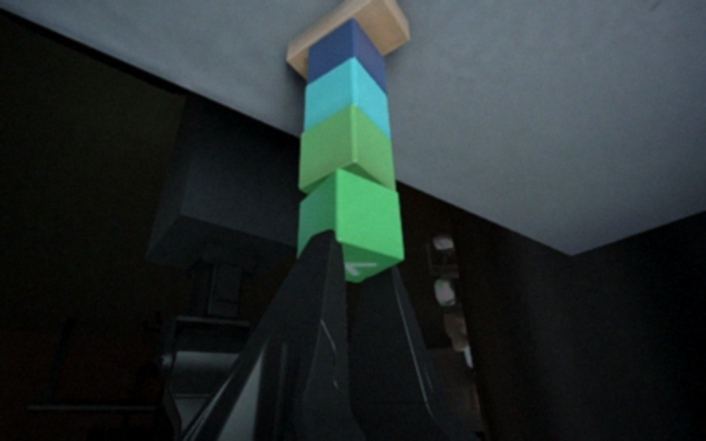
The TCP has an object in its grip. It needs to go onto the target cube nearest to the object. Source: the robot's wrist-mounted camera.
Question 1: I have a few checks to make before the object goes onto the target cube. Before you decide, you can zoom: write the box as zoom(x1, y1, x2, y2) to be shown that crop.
zoom(250, 100, 450, 300)
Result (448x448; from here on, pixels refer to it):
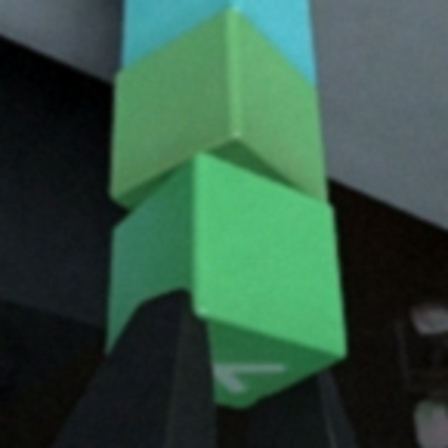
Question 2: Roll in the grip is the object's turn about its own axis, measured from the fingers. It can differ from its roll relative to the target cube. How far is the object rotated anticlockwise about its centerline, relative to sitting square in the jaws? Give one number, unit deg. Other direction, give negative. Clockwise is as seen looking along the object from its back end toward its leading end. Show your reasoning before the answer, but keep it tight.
Across its leading end, its midline runs from (150, 190) to (284, 240)
Square in the fingers, that would run from (164, 180) to (270, 248)
So it's rolled about 15° anticlockwise
Answer: 15
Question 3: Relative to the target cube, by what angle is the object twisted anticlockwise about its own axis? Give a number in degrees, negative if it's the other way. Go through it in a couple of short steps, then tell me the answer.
Across its leading end, its midline runs from (150, 190) to (284, 240)
Matched to the target cube, that would run from (167, 179) to (267, 249)
So it's rolled about 18° anticlockwise
Answer: 18
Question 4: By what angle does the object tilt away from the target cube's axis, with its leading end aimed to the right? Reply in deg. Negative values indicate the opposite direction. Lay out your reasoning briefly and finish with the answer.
Leading end at (220, 216)
20 mm back along its center line: (222, 316)
If it were straight, that would be at (223, 317)
The difference has a component of 0.9 px to the left
At about 5.97 px/mm, that's 0.9 / 5.97 = 0.2 mm
Its back end leans asin(0.2 / 20) = 1° that way, so its leading end points to the right
Answer: 1
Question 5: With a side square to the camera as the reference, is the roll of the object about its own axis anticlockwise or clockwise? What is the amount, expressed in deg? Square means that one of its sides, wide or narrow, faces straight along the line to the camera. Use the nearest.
Clockwise, 35 deg
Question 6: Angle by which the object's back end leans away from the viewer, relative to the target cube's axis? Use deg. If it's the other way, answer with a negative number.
-1
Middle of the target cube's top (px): (220, 205)
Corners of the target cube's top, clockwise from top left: (104, 199), (237, 134), (332, 211), (207, 262)
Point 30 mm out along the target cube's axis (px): (225, 360)
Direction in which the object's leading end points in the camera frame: [-0.02, -0.87, 0.49]
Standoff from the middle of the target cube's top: 2.1 mm
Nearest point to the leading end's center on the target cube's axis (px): (221, 215)
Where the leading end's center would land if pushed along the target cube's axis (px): (220, 206)
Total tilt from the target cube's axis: 1 deg
